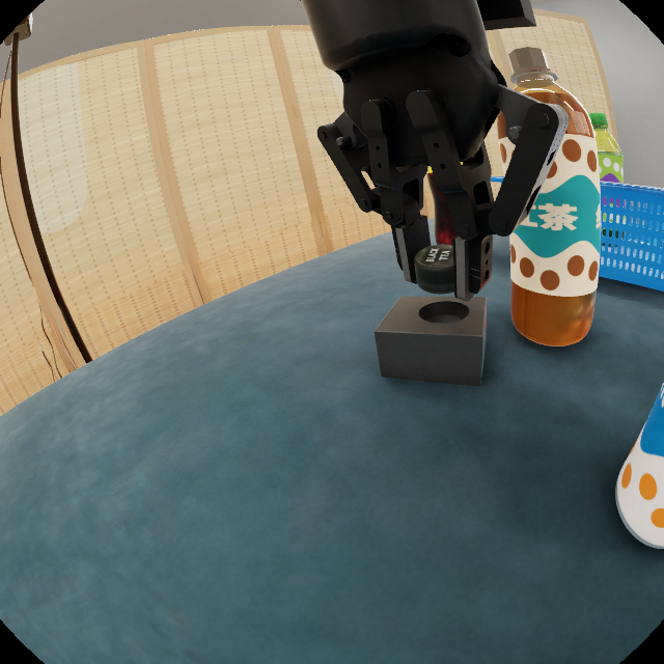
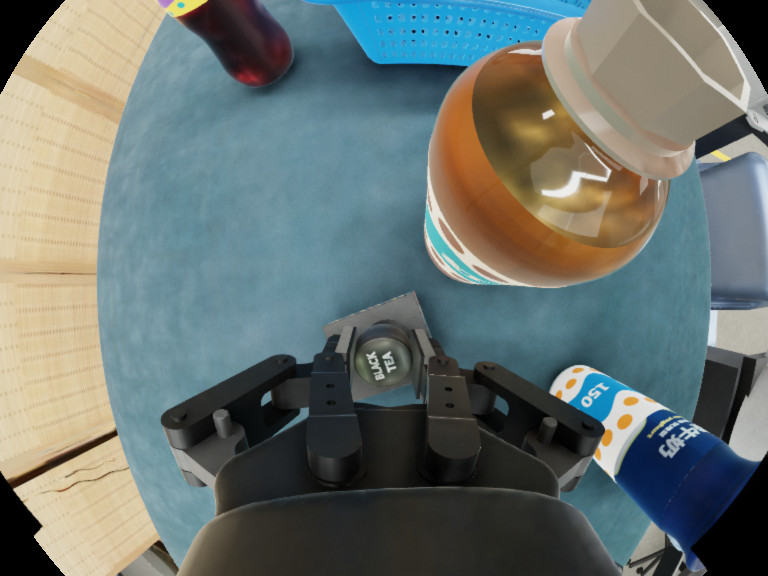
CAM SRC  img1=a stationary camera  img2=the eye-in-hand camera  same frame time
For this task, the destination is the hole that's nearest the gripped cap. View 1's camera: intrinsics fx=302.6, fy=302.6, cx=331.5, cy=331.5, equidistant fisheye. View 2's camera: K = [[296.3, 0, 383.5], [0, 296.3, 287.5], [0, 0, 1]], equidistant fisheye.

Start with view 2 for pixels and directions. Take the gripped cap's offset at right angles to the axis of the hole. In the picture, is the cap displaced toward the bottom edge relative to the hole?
No

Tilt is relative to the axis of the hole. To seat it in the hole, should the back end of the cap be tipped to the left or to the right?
left

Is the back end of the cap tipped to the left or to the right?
right

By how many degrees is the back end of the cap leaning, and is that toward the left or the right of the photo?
7°, toward the right.

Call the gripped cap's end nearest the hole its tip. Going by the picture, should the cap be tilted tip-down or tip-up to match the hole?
tip-down

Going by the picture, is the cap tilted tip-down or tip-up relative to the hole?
tip-up
